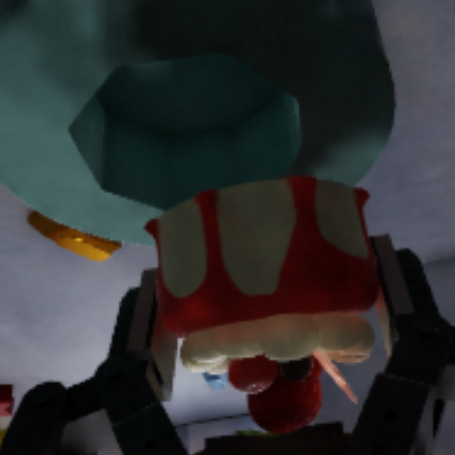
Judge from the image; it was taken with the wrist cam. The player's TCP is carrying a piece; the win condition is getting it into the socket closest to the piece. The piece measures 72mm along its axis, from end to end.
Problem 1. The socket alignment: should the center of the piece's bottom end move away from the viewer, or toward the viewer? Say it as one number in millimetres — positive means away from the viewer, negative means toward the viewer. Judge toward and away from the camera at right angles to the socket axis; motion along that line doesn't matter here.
-12.8
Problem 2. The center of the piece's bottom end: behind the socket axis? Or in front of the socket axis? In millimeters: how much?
12.8 mm behind
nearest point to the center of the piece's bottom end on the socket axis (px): [192, 197]
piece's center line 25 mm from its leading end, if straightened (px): [264, 288]
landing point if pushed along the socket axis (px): [251, 166]
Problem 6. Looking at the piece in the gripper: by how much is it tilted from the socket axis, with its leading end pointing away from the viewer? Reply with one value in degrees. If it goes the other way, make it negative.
-16.4
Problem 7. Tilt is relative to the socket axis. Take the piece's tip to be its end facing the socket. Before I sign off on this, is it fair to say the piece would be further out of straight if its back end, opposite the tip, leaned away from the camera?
Yes
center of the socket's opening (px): [189, 145]
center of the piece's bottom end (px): [256, 216]
